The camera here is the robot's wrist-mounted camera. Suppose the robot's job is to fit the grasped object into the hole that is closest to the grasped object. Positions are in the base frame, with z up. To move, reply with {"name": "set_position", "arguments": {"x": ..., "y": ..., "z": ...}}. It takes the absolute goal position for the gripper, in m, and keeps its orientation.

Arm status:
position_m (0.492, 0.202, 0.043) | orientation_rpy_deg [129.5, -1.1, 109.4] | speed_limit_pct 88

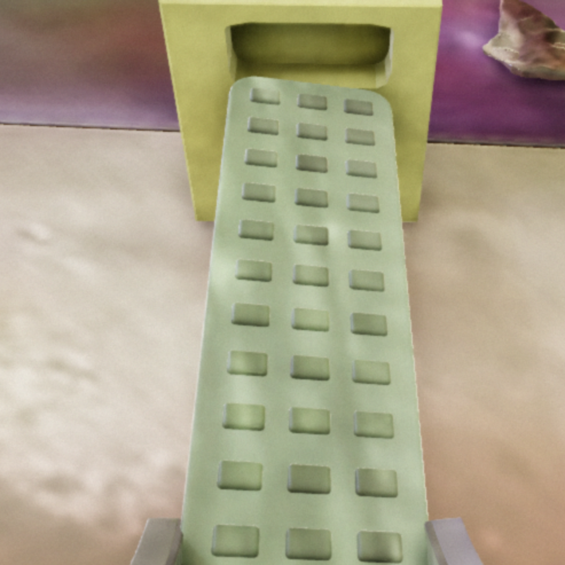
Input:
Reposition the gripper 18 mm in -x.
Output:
{"name": "set_position", "arguments": {"x": 0.474, "y": 0.202, "z": 0.043}}
